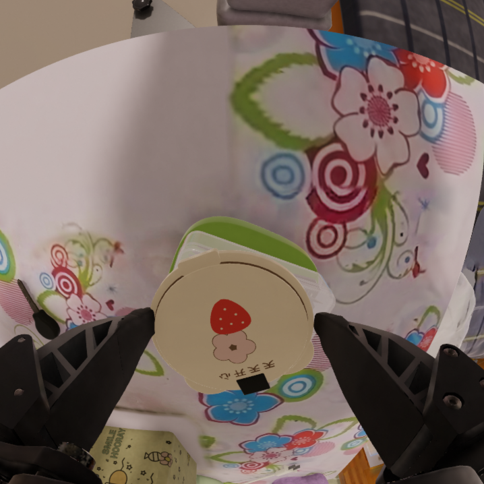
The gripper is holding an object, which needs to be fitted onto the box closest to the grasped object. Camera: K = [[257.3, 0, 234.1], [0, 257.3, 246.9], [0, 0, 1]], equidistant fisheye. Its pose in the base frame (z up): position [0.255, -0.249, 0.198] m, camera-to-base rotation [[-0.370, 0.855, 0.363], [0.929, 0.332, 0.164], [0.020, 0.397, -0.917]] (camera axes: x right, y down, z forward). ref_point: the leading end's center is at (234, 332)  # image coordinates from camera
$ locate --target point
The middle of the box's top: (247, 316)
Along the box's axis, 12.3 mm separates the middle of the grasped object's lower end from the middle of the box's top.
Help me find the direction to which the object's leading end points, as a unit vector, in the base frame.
[0.10, 0.06, -0.99]
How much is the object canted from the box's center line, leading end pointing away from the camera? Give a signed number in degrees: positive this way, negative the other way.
7
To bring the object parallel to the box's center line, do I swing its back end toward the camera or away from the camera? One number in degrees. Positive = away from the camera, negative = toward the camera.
7
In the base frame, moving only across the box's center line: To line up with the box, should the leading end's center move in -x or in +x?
-x
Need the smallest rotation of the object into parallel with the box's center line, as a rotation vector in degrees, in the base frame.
[-3, 6, 0]
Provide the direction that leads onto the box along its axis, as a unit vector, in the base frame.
[0.00, 0.00, -1.00]
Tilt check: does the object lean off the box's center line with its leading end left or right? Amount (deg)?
0°
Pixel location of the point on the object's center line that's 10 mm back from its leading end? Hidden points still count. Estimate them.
(234, 344)
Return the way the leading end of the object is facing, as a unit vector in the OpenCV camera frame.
[-0.01, -0.29, 0.96]
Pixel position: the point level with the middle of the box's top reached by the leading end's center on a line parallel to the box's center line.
(233, 317)
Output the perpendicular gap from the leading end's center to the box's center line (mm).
7.2 mm
